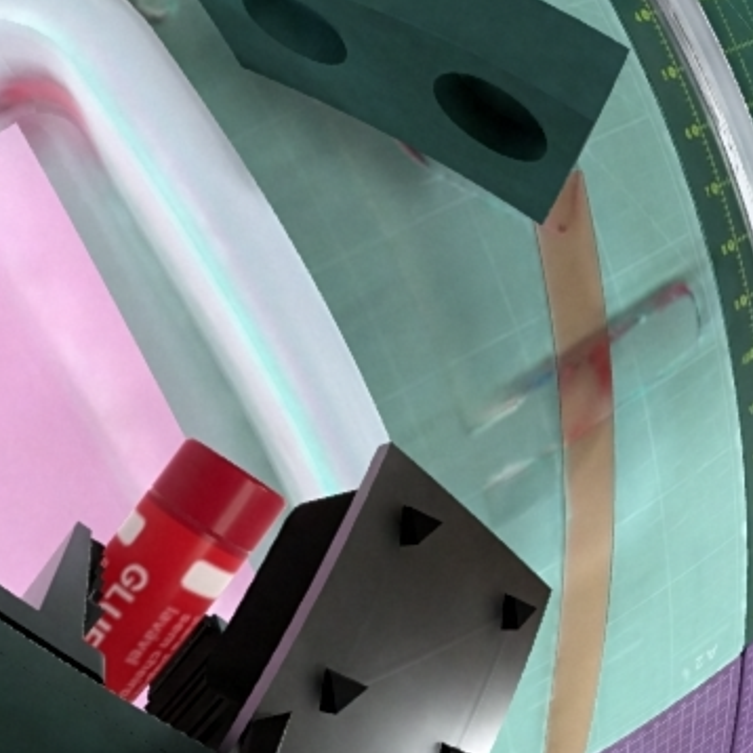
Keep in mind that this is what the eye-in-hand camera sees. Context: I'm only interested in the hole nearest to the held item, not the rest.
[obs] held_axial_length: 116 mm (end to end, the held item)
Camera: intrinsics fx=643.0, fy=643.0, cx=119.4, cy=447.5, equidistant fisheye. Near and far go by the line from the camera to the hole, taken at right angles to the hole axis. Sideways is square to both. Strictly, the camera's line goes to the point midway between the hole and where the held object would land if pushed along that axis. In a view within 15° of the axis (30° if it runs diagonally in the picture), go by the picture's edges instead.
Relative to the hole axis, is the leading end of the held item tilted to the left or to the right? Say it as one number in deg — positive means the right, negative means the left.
-2

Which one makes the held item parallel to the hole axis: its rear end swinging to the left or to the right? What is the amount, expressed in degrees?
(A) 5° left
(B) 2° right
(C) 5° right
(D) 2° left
D

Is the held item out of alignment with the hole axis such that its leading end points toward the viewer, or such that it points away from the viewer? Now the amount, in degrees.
Away, 13°

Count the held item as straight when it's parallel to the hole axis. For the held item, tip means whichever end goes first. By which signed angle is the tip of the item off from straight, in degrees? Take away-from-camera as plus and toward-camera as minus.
+13°

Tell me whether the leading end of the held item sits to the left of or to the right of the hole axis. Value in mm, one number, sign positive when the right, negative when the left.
-5.2

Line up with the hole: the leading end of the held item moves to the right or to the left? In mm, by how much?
Right, 5.2 mm
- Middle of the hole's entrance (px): (489, 118)
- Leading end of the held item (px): (239, 468)
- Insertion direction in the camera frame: [0.51, -0.81, -0.29]
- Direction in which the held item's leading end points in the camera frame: [0.55, -0.84, -0.06]
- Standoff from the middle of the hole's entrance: 98.4 mm
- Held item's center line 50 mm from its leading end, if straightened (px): (123, 629)
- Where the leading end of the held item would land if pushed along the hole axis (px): (469, 106)
